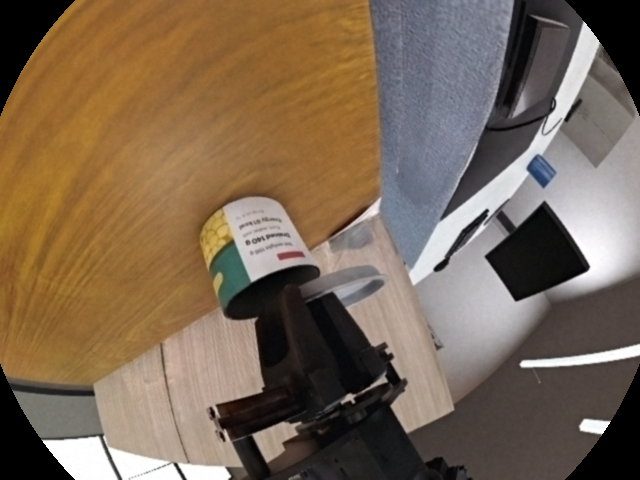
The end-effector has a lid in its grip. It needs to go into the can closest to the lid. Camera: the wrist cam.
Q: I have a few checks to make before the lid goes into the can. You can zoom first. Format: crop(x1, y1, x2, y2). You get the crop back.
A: crop(210, 170, 480, 440)
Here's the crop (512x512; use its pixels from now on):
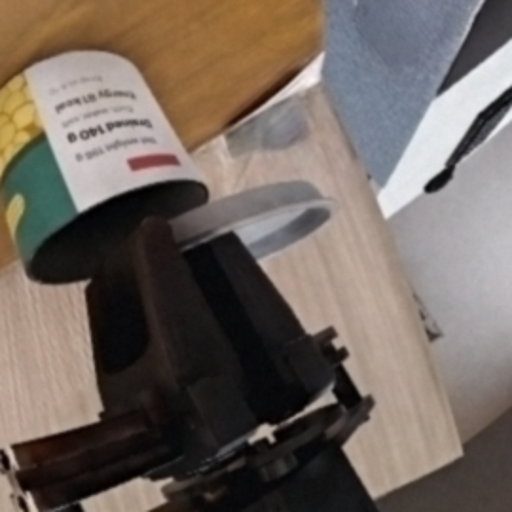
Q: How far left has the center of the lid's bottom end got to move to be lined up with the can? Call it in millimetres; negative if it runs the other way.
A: 29.5
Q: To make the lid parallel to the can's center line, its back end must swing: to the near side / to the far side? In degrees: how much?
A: 1° to the near side
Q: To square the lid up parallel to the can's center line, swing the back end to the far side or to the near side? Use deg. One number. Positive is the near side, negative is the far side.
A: 1
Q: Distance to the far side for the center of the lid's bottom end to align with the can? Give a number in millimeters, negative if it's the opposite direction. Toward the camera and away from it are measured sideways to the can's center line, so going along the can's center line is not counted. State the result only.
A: 8.6
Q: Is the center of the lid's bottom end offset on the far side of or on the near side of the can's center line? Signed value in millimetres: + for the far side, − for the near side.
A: -8.6
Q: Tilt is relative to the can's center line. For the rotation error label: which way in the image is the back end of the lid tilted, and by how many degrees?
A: Left, 10°
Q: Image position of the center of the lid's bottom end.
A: (224, 228)
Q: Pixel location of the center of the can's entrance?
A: (120, 239)
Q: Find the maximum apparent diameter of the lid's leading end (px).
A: 202
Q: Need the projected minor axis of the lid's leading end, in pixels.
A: 49
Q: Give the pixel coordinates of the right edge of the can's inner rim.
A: (205, 194)
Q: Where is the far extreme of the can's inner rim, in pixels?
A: (140, 259)
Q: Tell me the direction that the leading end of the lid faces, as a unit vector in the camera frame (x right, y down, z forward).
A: [-0.33, -0.84, 0.43]
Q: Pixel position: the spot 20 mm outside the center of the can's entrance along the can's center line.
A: (148, 293)
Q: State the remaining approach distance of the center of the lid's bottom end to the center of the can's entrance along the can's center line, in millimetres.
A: 15.2 mm
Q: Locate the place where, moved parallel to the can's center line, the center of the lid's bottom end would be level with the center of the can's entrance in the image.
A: (199, 187)
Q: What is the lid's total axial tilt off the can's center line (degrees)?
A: 10
